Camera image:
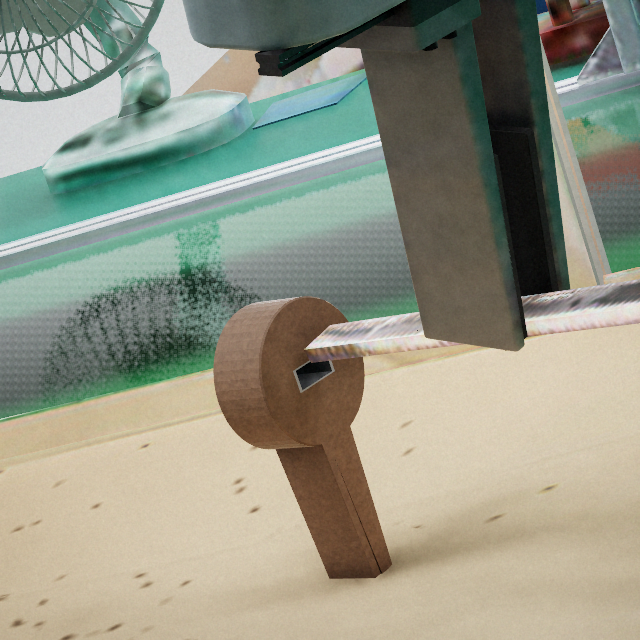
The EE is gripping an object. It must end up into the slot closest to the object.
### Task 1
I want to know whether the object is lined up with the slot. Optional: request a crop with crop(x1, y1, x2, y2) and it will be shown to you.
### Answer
crop(220, 240, 440, 460)
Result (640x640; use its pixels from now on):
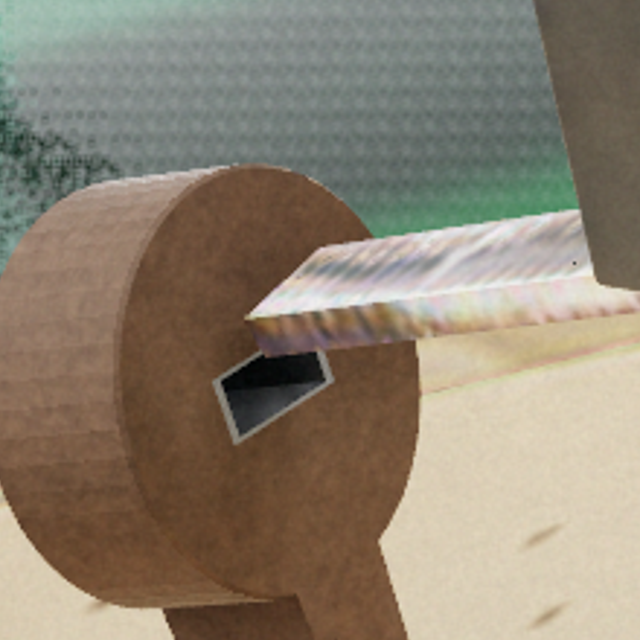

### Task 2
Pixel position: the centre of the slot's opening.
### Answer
(273, 381)

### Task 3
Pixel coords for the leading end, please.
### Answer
(287, 303)

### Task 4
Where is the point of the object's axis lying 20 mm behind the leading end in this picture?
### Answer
(436, 283)

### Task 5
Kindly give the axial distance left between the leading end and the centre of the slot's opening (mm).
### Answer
3.7

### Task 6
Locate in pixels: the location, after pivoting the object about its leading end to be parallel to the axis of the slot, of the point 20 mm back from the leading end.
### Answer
(438, 286)

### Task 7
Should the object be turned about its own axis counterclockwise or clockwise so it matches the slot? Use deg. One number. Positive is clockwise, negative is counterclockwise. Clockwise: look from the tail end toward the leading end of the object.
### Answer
12

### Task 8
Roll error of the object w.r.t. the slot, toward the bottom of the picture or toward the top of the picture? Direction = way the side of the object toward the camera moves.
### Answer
down

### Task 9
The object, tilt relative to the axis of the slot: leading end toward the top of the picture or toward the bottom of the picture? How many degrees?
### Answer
1 degree down

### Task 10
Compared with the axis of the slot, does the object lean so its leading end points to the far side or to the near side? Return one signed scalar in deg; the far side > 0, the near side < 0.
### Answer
1

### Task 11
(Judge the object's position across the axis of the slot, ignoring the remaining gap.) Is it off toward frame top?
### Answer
Yes
